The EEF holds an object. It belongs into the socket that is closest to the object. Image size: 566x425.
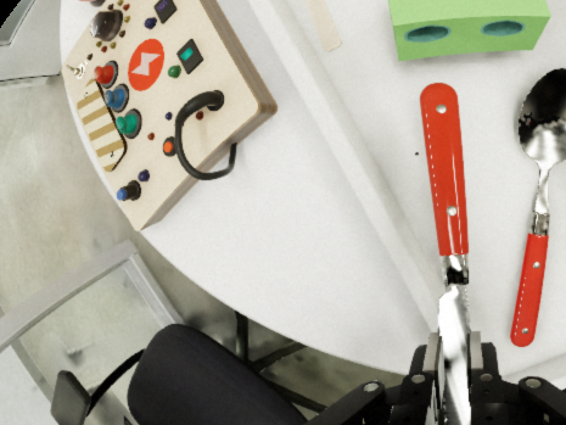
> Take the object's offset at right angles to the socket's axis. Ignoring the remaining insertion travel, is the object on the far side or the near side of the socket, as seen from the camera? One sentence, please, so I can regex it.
It is on the far side.

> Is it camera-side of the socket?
No.

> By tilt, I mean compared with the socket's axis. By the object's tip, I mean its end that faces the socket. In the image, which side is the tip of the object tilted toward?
Right

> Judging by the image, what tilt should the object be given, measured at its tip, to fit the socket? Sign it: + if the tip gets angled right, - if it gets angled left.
-4.5°
